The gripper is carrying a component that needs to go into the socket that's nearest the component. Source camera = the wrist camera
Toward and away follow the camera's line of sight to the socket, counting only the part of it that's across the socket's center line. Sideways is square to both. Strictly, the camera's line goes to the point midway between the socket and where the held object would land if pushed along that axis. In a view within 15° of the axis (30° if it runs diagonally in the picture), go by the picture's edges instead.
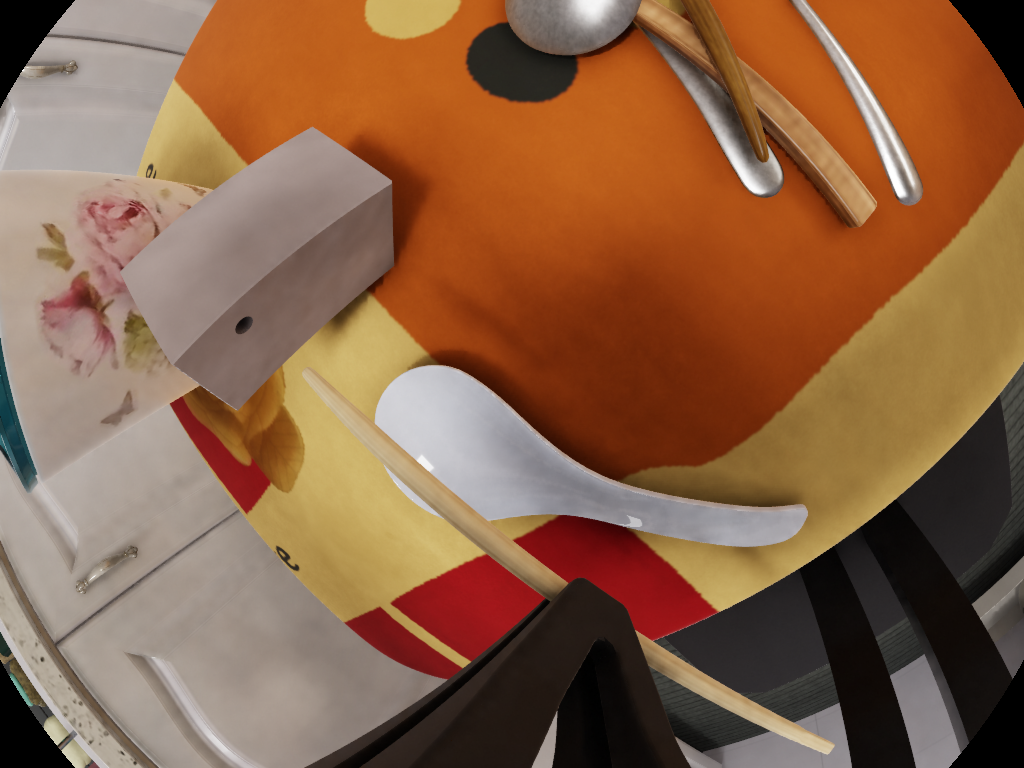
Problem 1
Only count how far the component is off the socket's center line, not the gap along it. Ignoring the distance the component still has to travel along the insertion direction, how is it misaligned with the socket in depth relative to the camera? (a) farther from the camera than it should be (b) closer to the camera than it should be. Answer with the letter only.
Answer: b

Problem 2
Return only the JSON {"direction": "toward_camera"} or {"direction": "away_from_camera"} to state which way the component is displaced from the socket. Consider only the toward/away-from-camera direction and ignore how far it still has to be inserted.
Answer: {"direction": "toward_camera"}

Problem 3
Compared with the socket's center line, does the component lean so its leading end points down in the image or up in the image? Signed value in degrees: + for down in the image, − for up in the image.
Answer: 0.1

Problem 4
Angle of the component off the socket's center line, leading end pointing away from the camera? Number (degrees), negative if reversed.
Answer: 0.1
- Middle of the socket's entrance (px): (244, 325)
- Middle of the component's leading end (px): (305, 370)
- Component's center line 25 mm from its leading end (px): (388, 452)
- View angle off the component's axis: 64.6°
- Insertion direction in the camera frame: [-0.76, -0.65, 0.04]
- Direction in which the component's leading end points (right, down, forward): [-0.76, -0.65, 0.04]
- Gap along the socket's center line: 21.7 mm
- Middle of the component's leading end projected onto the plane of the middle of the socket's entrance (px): (250, 309)
